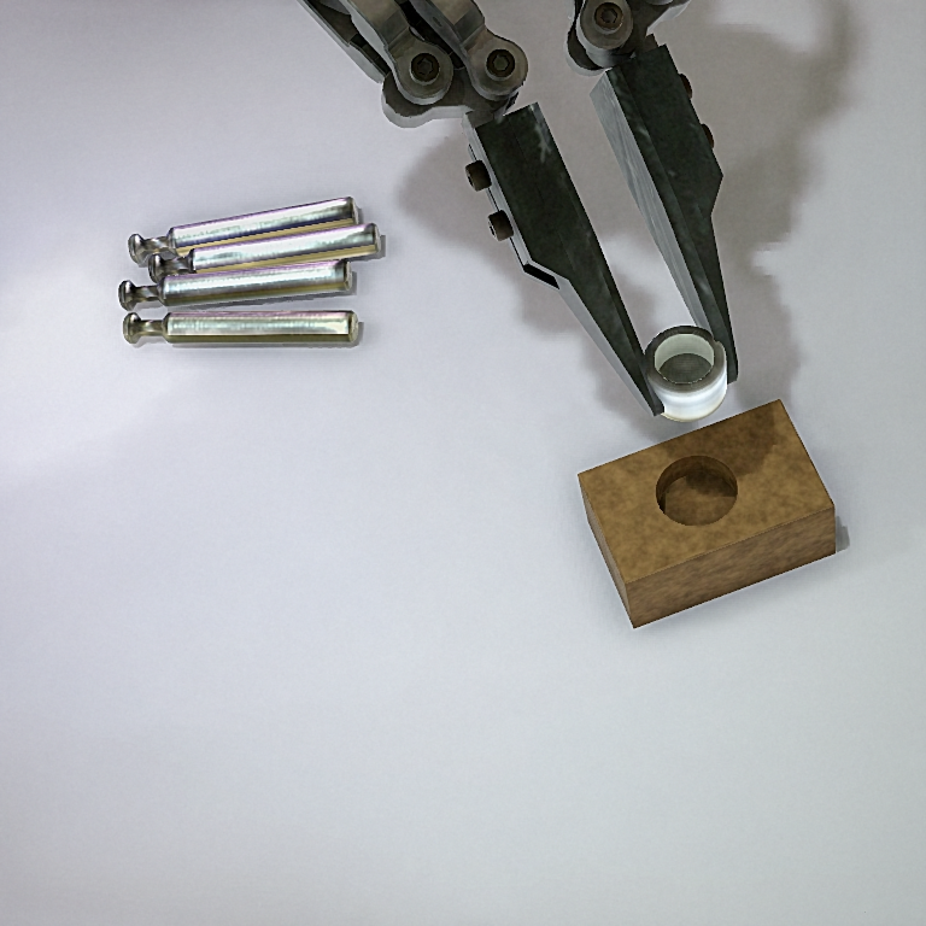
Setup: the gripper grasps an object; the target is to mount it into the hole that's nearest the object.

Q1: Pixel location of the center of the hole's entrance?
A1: (696, 490)
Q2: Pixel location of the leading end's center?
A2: (687, 392)
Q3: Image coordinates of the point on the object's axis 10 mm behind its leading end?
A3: (684, 363)
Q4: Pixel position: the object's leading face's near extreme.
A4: (691, 425)
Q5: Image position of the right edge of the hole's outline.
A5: (737, 485)
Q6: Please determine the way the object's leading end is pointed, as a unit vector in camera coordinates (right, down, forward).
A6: [0.15, 0.51, 0.85]
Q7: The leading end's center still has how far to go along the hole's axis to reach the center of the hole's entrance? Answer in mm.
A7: 26.7 mm
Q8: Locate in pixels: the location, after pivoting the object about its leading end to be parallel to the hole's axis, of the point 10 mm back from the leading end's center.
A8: (683, 362)
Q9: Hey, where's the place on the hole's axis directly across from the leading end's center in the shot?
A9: (687, 417)
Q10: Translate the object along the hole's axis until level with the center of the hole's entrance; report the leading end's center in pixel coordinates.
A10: (696, 466)
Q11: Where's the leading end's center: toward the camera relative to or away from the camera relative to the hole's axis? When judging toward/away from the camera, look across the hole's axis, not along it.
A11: away
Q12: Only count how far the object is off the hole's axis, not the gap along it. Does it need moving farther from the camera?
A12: No.
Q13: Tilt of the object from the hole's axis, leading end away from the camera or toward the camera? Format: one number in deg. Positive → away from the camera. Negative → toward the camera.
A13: 1
